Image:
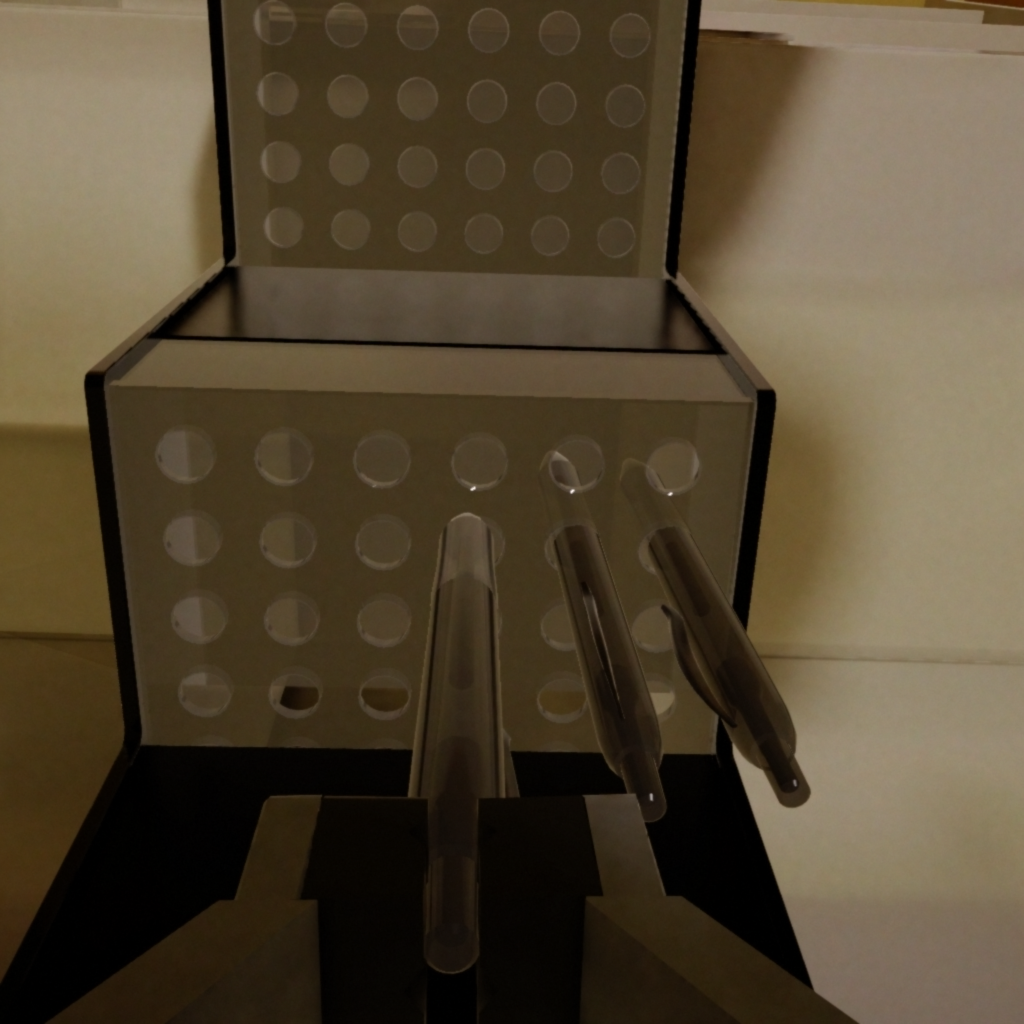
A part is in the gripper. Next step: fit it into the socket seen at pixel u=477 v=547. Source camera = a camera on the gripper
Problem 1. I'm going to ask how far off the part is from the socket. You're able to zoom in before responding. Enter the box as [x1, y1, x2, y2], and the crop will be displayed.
[350, 380, 600, 630]
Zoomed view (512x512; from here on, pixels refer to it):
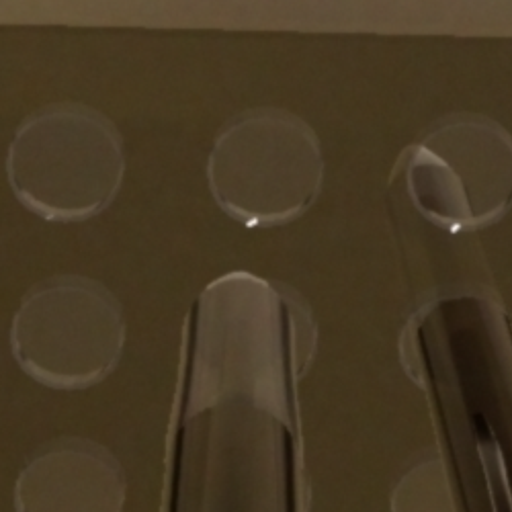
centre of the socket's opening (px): [261, 342]
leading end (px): [240, 287]
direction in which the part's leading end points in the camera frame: [-0.03, -0.25, 0.97]
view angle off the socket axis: 25.7 deg
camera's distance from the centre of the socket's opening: 24.4 cm
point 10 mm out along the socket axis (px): [260, 385]
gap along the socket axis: 6.2 mm
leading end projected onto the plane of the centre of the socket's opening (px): [241, 262]
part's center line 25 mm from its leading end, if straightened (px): [235, 399]

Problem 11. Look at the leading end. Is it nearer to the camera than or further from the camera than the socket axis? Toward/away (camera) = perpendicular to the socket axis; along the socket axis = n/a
nearer

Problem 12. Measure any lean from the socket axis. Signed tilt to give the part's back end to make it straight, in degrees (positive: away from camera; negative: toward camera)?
+9.4°
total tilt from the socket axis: 9.5 deg
